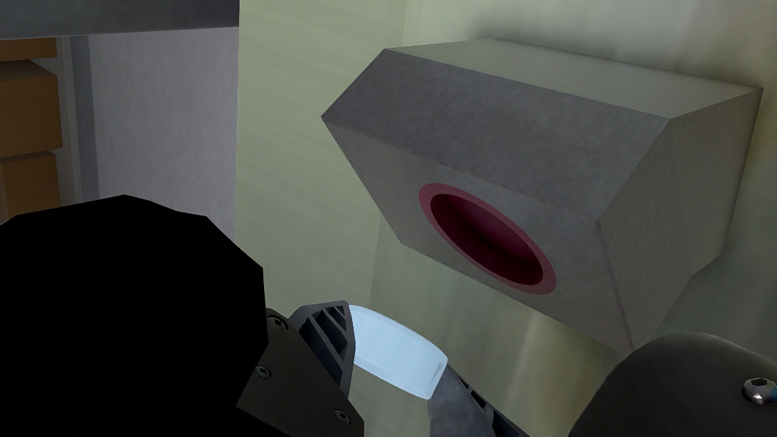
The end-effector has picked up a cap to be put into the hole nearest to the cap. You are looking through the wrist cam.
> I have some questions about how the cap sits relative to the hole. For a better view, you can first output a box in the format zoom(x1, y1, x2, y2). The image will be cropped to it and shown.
zoom(330, 157, 610, 437)
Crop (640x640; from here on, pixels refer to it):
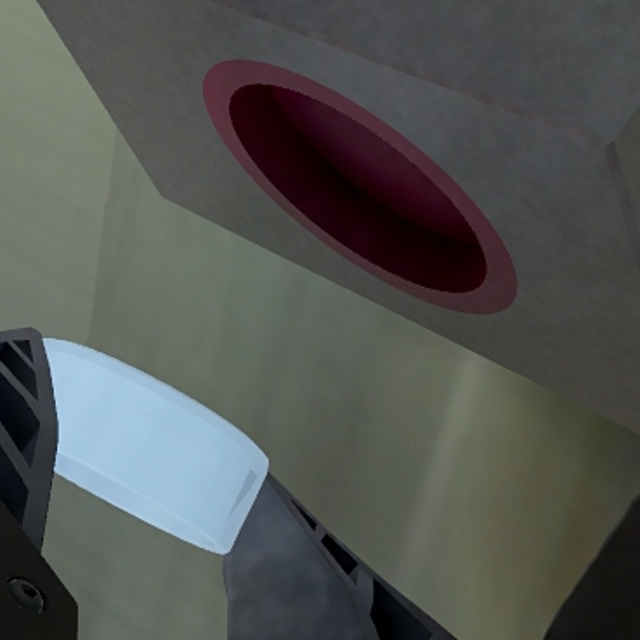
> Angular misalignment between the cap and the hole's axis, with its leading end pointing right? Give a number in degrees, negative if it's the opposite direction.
-10
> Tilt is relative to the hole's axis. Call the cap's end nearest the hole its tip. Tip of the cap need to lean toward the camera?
No
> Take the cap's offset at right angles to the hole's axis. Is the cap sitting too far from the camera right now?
Yes
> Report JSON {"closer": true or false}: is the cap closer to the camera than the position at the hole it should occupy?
{"closer": false}
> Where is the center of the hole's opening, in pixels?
(353, 191)
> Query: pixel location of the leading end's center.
(154, 398)
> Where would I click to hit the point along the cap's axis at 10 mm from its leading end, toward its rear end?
(116, 471)
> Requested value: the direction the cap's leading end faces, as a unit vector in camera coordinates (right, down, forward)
[0.47, -0.84, 0.27]
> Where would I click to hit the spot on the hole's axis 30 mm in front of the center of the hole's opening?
(198, 390)
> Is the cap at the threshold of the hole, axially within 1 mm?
No
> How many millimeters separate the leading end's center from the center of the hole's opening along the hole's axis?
30 mm
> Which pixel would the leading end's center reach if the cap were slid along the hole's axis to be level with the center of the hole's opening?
(300, 212)
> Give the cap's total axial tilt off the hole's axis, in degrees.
11°
